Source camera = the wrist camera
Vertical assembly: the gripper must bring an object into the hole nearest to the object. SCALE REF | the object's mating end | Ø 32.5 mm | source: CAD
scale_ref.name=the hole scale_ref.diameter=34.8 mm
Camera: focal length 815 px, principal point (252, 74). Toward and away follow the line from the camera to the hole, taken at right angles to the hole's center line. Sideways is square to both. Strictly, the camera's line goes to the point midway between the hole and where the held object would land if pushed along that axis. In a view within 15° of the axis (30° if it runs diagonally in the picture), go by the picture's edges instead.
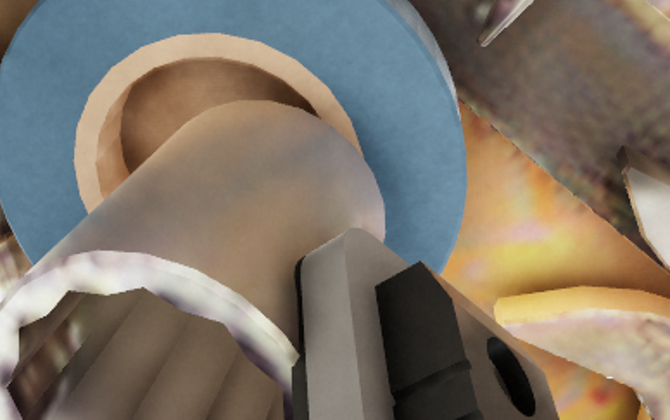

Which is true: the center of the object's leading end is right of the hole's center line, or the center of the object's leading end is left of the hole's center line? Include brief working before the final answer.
Leading end at (265, 211), hole at (215, 176)
Gap along the axis ≈ 3.8 mm
Pushed straight in, it lands at (270, 198)
Its miss has a component of 58.9 px right
Scale that way ≈ 7.18 px/mm
Offset = 58.9 / 7.18 = 8.2 mm
Answer: right
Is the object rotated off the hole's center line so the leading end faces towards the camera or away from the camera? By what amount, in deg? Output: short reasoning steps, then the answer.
Leading end at (265, 211)
30 mm back along its center line: (186, 351)
If it were straight, that would be at (218, 354)
The difference has a component of 10.9 px away from the camera
At about 8.03 px/mm, that's 10.9 / 8.03 = 1.4 mm
Its back end leans asin(1.4 / 30) = 3° that way, so its leading end points towards the camera
Answer: 3° towards
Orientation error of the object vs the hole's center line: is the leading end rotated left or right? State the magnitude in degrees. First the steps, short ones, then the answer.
Leading end at (265, 211)
30 mm back along its center line: (186, 351)
If it were straight, that would be at (218, 354)
The difference has a component of 30.5 px left
At about 9.93 px/mm, that's 30.5 / 9.93 = 3.1 mm
Its back end leans asin(3.1 / 30) = 6° that way, so its leading end points right
Answer: 6° right
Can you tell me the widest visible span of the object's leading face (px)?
241
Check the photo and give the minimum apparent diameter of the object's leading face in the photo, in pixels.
204
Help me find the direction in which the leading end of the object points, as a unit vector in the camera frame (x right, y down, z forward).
[0.28, -0.32, 0.91]
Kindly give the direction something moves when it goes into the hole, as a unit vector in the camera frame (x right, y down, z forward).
[0.17, -0.32, 0.93]
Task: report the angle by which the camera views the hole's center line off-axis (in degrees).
29
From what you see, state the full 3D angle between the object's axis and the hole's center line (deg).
6
